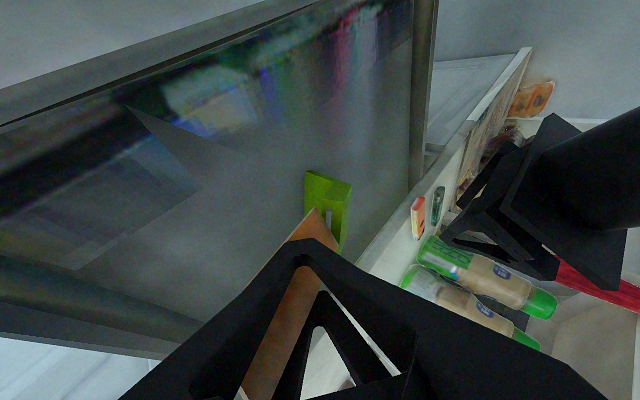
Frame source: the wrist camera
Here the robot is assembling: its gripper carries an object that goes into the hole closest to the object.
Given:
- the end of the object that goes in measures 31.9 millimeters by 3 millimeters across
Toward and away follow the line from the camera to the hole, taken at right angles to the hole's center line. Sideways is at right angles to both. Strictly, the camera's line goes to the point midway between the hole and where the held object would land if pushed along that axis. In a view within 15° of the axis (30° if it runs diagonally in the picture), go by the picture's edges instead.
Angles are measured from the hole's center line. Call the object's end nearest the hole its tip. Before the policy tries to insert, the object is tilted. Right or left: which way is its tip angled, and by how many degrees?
Right, 2.0 degrees

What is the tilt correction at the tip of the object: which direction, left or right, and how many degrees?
Left, 2.0°

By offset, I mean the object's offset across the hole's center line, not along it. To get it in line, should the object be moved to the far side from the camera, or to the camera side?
To the far side from the camera, 4.5 mm.

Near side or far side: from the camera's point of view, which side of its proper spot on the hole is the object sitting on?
Near side

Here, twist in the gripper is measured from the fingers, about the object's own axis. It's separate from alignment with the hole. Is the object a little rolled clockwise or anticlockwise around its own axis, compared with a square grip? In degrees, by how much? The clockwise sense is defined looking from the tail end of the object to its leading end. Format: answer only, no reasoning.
26.9 degrees anticlockwise

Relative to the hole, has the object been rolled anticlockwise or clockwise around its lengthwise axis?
anticlockwise

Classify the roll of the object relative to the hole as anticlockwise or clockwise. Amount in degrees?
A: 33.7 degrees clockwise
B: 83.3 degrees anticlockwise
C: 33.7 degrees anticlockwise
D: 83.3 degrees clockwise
C
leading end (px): (326, 226)
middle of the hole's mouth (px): (327, 231)
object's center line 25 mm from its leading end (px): (312, 249)
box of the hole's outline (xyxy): [324, 210, 331, 250]
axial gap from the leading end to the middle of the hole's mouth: 2.1 mm
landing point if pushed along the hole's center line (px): (327, 225)
